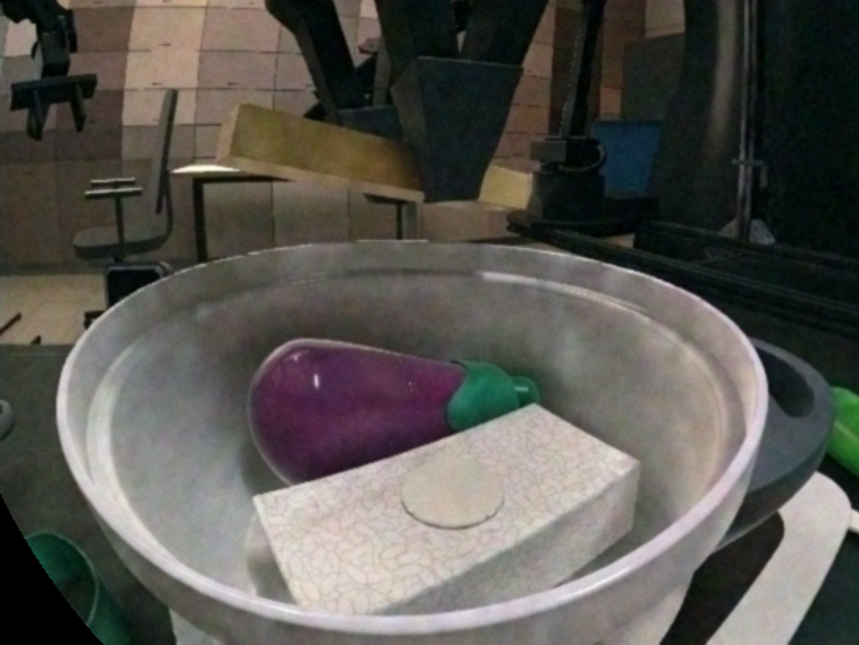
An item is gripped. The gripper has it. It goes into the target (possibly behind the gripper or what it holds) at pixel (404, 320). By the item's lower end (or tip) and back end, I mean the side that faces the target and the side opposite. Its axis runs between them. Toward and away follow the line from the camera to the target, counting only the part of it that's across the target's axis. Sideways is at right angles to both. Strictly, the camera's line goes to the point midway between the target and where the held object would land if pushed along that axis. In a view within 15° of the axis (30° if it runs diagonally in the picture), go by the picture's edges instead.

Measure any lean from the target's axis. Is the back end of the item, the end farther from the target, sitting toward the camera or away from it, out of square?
Away from it
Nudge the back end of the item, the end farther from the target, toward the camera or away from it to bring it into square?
Toward the camera
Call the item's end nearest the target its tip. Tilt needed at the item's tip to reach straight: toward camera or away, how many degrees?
Away, 11°
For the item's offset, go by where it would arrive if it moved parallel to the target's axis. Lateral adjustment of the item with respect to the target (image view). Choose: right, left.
Right
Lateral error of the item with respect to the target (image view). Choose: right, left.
Left
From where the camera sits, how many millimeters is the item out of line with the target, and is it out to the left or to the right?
4.2 mm, to the left
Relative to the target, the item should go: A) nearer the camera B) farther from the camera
A
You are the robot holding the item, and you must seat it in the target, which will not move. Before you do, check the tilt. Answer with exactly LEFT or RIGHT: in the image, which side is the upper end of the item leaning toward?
RIGHT
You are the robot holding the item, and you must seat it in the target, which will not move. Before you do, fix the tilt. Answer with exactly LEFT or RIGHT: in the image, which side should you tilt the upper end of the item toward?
LEFT
